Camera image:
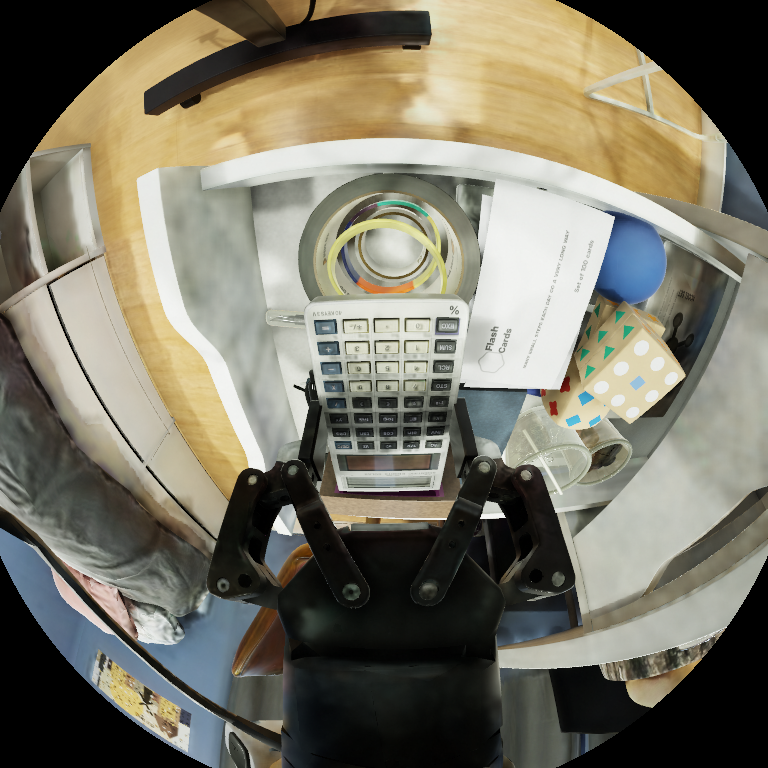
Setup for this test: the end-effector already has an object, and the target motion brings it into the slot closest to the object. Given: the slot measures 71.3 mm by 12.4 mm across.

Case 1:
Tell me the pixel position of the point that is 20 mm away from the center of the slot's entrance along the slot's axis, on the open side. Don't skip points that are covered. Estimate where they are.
(389, 472)
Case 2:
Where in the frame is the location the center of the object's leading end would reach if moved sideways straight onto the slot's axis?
(389, 485)
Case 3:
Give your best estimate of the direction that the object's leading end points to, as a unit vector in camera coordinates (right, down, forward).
[0.02, 0.81, 0.58]
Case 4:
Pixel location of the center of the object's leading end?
(389, 485)
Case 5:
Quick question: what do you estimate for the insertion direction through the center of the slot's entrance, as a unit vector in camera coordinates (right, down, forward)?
[0.01, 0.79, 0.61]
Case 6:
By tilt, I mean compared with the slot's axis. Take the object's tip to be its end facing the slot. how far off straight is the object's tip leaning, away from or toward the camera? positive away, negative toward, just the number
-2°
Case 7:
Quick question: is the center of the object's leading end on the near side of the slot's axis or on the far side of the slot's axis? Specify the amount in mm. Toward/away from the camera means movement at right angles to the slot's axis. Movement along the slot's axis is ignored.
0 mm
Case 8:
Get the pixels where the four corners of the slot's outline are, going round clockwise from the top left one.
(341, 478), (438, 481), (439, 496), (339, 492)
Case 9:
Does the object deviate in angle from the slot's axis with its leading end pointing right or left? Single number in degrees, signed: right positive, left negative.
+1
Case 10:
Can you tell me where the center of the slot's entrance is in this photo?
(389, 488)
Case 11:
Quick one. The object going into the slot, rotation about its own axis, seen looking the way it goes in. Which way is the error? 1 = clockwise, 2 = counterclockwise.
2
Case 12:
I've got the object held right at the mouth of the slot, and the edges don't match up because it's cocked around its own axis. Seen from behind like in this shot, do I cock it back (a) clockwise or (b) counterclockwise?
a
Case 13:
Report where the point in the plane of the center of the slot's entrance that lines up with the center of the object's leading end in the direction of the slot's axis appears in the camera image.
(389, 487)
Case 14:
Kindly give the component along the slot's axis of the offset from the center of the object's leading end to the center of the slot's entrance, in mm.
4
